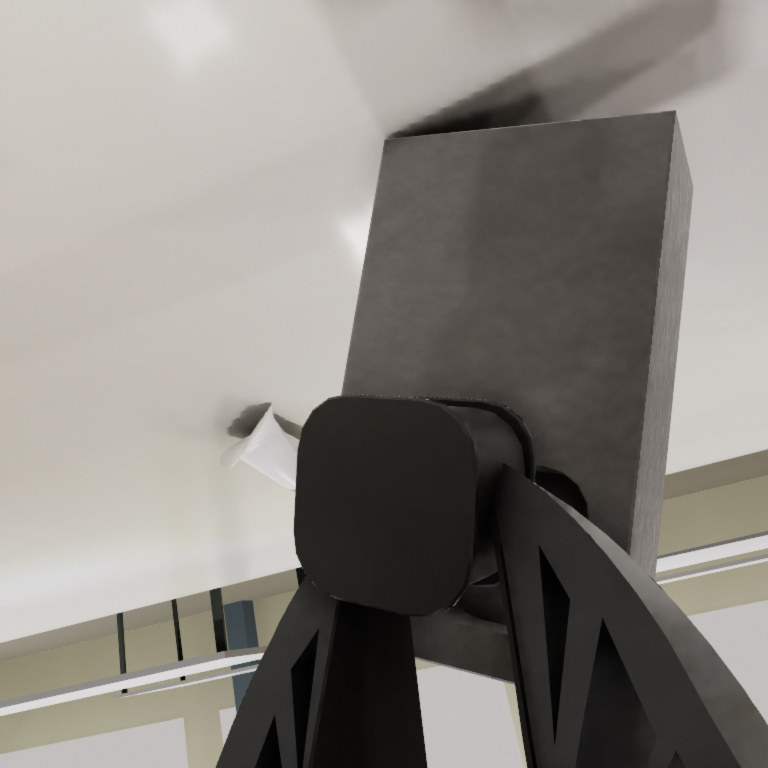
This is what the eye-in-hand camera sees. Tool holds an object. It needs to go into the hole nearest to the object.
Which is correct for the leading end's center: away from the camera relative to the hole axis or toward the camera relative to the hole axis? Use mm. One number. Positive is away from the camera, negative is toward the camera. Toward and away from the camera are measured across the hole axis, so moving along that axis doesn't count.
-0.5
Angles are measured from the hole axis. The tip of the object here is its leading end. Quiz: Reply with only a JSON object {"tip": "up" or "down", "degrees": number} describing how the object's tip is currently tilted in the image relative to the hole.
{"tip": "up", "degrees": 11}
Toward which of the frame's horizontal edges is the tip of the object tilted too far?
Toward the top edge
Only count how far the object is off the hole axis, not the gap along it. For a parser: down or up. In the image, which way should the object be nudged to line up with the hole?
down
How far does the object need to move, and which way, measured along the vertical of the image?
7.7 mm toward the bottom
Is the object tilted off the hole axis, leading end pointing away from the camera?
no
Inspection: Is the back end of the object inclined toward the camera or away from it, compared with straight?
The back end is inclined 4° away from the camera.
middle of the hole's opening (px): (500, 544)
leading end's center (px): (452, 487)
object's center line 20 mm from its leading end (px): (381, 501)
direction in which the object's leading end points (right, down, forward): [0.53, 0.03, 0.85]
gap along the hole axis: 28.4 mm
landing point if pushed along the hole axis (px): (510, 503)
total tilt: 12 degrees
